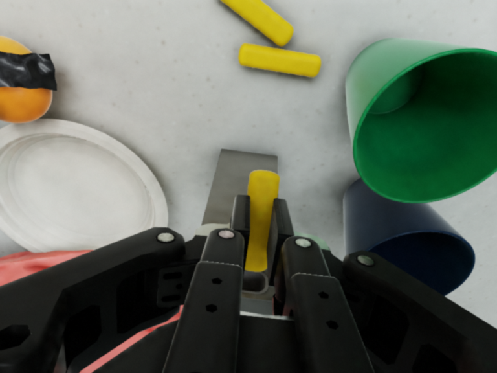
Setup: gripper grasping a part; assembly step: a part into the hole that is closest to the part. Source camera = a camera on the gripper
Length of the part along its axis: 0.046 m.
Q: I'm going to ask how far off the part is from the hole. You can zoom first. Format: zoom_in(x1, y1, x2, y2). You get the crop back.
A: zoom_in(140, 130, 330, 320)
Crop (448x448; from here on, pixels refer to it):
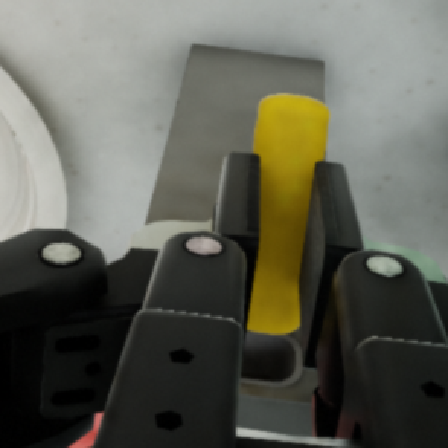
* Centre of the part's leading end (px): (264, 330)
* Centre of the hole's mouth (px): (258, 356)
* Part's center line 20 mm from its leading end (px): (278, 228)
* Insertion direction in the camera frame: [-0.11, 0.79, 0.60]
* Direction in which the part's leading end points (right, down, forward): [-0.13, 0.99, 0.07]
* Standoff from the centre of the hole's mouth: 0.013 m
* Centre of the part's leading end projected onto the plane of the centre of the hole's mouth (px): (256, 371)

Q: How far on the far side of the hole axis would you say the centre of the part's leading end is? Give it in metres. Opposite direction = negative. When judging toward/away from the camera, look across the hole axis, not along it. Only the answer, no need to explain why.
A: -0.004

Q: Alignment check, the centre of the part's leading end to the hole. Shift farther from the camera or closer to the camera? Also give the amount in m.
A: 0.004 m farther

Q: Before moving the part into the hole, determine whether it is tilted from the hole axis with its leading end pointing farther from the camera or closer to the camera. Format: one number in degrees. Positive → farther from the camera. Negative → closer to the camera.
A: -33
